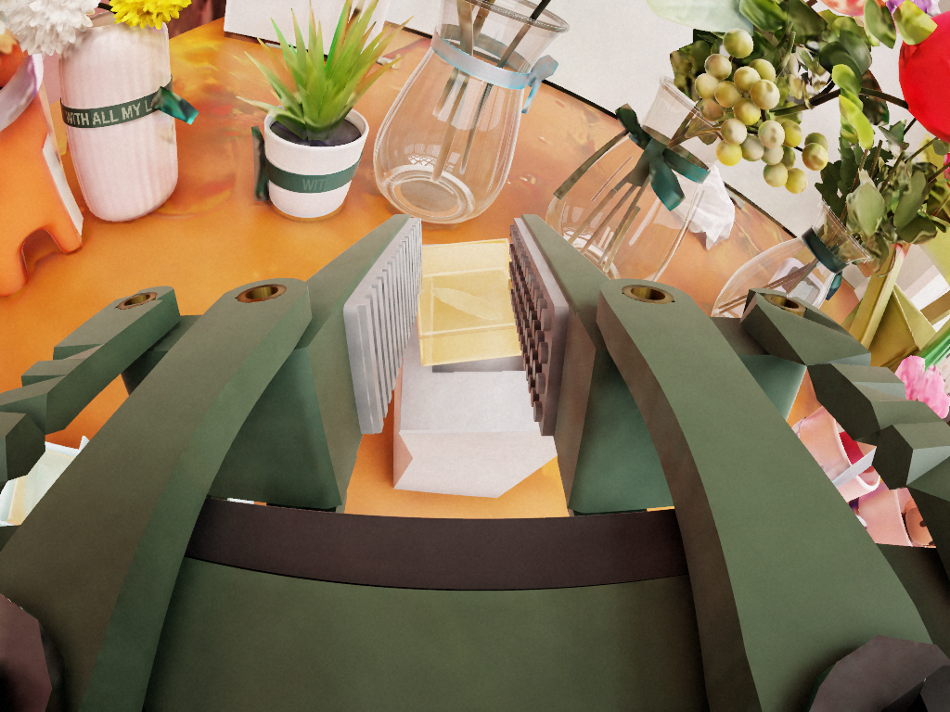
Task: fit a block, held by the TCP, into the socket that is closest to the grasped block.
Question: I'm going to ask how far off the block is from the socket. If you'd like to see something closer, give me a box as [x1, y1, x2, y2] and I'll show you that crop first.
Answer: [340, 200, 570, 430]
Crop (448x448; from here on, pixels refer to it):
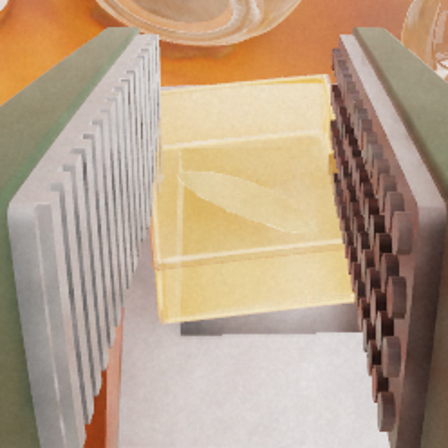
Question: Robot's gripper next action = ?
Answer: Twist the block 6° clockwise, as seen from its rear end. Move the block 4.5 mm right and 1.4 mm closer to the camera. Then push it straight in.
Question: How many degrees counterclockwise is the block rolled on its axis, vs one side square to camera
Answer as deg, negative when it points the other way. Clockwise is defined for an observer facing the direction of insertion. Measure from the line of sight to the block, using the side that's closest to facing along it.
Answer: 6
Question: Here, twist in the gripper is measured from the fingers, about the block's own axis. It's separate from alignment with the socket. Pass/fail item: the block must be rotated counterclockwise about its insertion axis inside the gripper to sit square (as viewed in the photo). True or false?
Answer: False
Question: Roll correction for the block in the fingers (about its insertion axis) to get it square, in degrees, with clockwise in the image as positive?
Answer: 8°
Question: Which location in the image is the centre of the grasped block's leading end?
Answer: (248, 221)
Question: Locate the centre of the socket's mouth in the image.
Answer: (278, 234)
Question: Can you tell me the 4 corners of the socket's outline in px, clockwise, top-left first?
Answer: (179, 148), (369, 146), (388, 331), (174, 335)
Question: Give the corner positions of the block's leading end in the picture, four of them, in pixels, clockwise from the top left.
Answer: (146, 150), (326, 131), (363, 302), (159, 326)
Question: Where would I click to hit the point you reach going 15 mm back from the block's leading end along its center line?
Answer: (247, 162)
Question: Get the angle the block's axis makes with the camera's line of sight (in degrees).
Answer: 32°
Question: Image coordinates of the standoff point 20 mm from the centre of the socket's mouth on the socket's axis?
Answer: (281, 157)
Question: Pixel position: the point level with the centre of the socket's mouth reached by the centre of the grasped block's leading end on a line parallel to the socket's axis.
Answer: (248, 225)
